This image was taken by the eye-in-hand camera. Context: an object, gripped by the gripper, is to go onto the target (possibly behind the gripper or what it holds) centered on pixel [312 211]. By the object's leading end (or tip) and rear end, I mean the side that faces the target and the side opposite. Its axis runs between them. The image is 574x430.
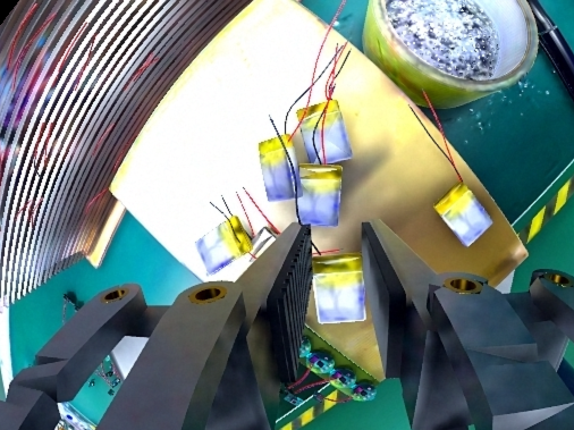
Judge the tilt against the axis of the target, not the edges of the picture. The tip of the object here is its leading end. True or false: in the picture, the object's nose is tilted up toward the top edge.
True
